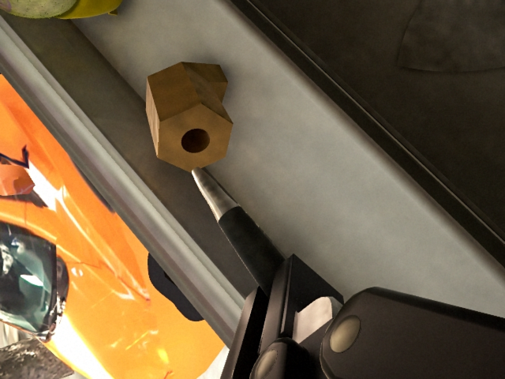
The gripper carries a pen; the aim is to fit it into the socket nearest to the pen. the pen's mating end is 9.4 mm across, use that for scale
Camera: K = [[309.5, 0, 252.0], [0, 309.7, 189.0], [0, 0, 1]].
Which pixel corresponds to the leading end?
(195, 169)

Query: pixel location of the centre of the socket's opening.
(195, 141)

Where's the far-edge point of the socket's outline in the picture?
(199, 152)

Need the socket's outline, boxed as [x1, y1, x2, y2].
[181, 128, 209, 153]

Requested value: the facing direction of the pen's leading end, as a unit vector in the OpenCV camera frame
[-0.59, -0.71, 0.38]

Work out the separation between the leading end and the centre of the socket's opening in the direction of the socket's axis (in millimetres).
17.9

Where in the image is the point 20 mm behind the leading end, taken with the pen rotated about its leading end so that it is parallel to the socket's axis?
(208, 206)

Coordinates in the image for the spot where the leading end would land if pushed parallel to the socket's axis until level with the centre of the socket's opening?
(185, 143)

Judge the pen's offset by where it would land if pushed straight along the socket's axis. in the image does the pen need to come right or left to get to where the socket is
right

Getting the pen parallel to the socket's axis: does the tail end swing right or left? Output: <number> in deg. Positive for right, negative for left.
-14

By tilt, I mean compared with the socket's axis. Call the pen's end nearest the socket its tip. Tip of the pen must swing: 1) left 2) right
2

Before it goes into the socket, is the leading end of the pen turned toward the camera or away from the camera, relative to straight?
toward

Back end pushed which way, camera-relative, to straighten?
Toward the camera.

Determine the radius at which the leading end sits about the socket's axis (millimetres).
4.3
